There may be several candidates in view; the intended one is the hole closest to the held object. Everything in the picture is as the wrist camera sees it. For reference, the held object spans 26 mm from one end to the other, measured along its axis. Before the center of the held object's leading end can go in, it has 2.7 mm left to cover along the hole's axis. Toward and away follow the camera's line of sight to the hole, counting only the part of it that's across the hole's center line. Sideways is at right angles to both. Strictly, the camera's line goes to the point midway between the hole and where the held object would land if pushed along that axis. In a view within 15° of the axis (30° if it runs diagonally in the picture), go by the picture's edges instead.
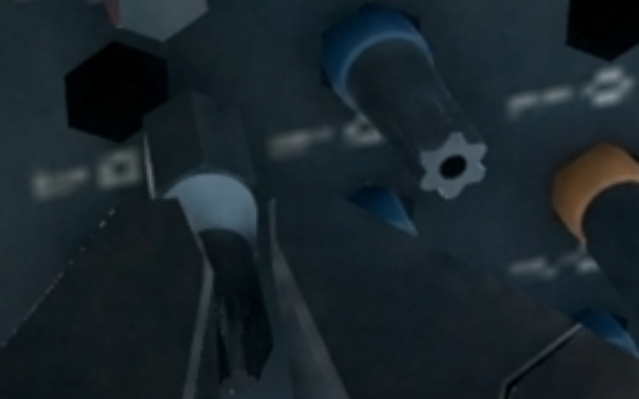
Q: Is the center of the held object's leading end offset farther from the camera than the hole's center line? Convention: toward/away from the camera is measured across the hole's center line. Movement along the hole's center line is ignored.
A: Yes
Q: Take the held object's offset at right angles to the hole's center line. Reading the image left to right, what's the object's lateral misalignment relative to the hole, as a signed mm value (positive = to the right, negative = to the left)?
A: +3.4 mm
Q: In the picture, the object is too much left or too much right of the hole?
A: Too much right
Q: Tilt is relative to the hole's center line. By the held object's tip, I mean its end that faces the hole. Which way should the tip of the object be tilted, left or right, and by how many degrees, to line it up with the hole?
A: Left, 8 degrees
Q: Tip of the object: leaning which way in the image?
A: Right
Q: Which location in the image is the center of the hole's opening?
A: x=117, y=92
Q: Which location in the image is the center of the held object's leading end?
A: x=190, y=130
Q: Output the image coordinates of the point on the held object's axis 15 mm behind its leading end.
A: x=216, y=265
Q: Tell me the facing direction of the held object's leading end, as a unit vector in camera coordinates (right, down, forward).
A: [-0.01, -0.47, 0.88]
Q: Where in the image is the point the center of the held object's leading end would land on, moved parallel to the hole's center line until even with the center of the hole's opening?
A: x=180, y=109
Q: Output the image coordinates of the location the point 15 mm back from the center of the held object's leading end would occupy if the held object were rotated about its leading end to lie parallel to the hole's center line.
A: x=256, y=261
